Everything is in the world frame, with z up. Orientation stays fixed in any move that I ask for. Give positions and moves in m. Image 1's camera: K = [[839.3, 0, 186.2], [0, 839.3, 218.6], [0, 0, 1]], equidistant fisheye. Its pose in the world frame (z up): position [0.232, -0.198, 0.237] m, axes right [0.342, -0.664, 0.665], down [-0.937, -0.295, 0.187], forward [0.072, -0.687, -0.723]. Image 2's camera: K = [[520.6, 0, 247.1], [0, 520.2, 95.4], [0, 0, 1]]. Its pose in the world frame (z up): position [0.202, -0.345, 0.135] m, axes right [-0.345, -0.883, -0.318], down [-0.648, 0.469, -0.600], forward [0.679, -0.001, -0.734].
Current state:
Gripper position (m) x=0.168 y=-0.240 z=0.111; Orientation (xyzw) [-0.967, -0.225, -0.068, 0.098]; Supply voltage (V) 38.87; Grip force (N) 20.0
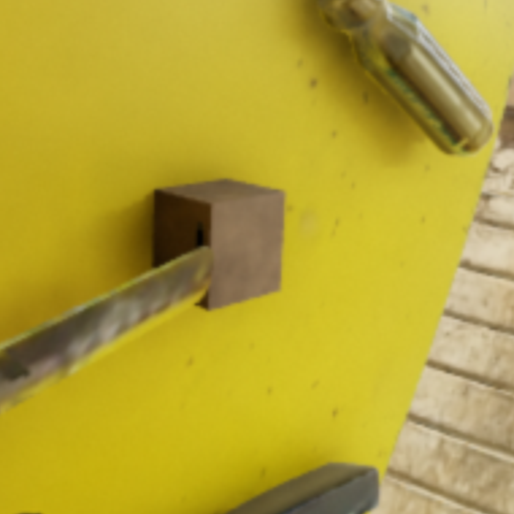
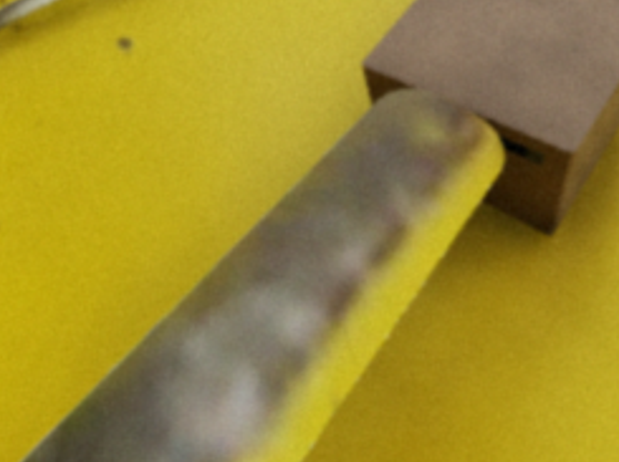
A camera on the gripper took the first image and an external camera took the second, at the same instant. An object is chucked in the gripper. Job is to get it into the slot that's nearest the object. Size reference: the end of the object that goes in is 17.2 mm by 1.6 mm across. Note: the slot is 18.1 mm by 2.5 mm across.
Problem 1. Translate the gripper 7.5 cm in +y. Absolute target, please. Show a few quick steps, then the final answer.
Now at x=0.168 y=-0.240 z=0.111
Move by x=0.000 y=0.075 z=0.000
x: 0.168 + 0.000 = 0.168
y: -0.240 + 0.075 = -0.165
z: 0.111 + 0.000 = 0.111
=> x=0.168 y=-0.165 z=0.111

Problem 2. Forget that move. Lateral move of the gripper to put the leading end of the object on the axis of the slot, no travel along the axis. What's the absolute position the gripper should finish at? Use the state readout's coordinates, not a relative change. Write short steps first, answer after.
Now at x=0.168 y=-0.240 z=0.111
Move by x=0.000 y=0.000 z=-0.007
x: 0.168 + 0.000 = 0.168
y: -0.240 + 0.000 = -0.240
z: 0.111 - 0.007 = 0.104
=> x=0.168 y=-0.240 z=0.104

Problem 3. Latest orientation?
[-0.967, -0.225, -0.068, 0.098]
